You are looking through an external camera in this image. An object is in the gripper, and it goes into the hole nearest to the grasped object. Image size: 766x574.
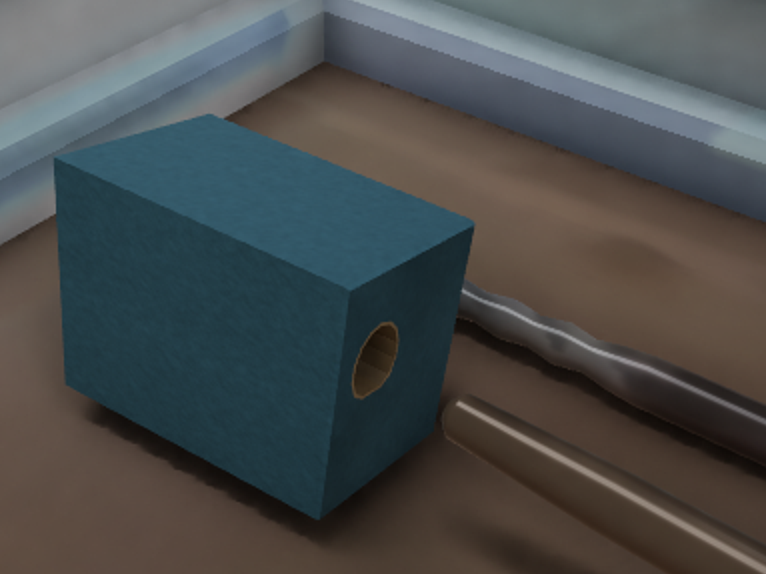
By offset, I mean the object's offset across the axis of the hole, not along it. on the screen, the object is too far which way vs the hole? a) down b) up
a
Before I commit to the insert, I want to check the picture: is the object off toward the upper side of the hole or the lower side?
It's off toward the lower side in the picture.
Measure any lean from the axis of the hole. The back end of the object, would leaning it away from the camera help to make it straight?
No
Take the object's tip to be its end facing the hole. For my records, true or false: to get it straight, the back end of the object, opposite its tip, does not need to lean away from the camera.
True
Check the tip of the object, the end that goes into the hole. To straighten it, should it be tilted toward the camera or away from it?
Away from it
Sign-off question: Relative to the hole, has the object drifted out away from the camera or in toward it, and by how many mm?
Out away from the camera, 3.0 mm
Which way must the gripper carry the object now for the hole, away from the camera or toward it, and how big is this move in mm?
Toward the camera, 3.0 mm.
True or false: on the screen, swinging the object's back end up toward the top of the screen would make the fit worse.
False
